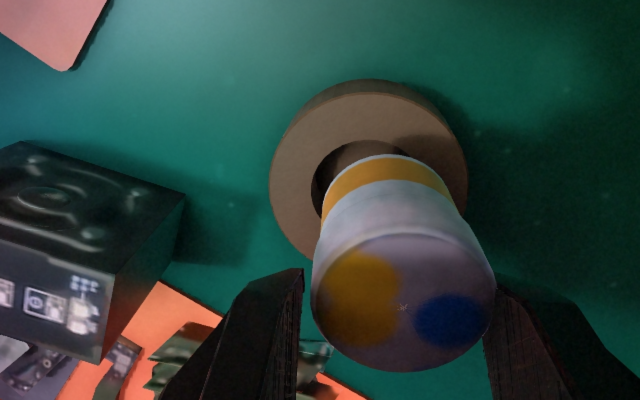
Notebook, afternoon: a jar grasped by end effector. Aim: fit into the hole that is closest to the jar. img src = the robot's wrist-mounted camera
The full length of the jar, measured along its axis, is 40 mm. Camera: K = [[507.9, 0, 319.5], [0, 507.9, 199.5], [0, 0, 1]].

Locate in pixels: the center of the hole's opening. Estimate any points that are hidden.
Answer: x=367, y=192

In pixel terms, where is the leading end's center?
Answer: x=385, y=210

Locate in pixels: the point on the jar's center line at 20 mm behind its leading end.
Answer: x=391, y=252

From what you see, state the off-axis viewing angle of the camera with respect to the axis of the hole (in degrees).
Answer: 22

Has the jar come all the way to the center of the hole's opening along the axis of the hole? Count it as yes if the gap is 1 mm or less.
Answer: no

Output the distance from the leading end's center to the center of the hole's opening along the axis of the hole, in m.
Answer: 0.0218

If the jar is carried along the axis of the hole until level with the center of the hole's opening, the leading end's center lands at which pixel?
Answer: x=383, y=178

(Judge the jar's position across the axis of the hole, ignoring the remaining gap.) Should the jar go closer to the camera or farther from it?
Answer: Farther

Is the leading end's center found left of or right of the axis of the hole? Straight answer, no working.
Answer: right

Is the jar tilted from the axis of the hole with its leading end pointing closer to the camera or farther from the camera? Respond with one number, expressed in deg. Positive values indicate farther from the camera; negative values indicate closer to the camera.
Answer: -2

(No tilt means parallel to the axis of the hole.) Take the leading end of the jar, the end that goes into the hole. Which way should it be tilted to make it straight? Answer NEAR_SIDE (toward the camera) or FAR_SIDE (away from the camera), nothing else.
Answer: FAR_SIDE

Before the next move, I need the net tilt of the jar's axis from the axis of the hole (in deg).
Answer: 2
